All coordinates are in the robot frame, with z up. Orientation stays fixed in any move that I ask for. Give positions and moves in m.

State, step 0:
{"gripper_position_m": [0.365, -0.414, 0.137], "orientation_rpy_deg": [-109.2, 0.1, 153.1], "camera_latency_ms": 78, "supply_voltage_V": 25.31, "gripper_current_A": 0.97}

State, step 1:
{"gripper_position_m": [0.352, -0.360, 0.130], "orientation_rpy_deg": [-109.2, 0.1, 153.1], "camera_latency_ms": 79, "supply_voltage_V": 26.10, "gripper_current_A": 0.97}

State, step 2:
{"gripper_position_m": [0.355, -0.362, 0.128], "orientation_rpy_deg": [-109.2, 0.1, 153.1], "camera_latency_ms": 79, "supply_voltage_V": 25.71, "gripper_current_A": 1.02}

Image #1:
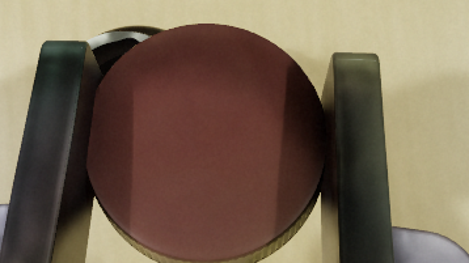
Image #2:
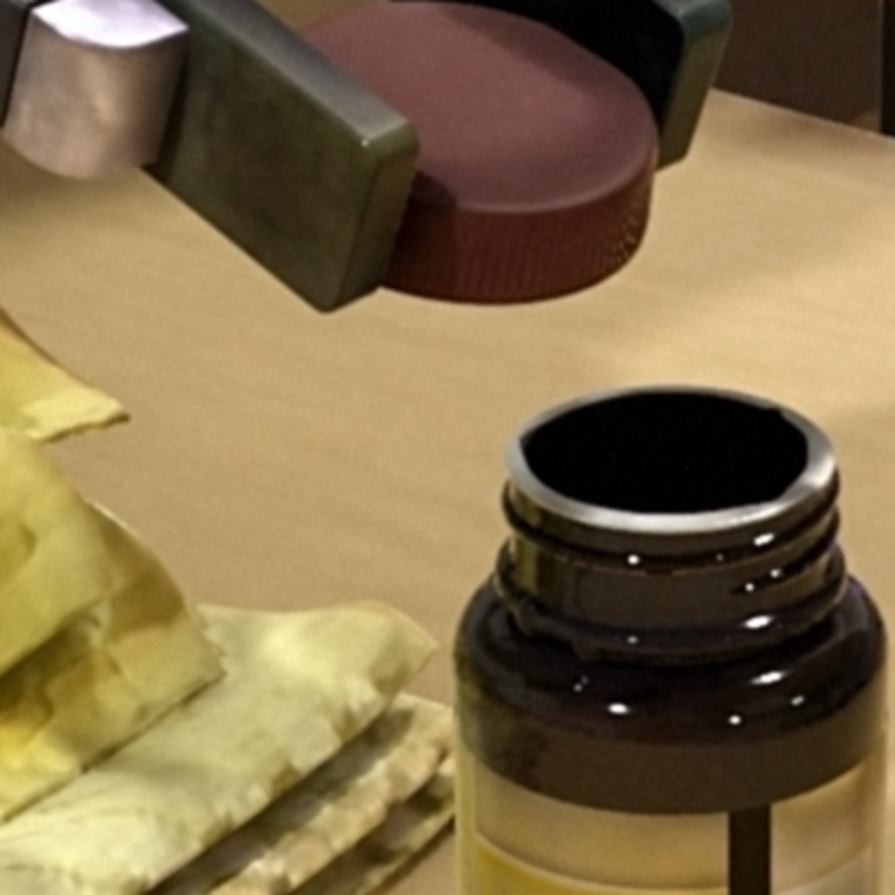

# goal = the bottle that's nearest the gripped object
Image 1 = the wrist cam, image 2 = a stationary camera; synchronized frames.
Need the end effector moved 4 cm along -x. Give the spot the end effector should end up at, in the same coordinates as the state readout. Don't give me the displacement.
[0.315, -0.362, 0.128]
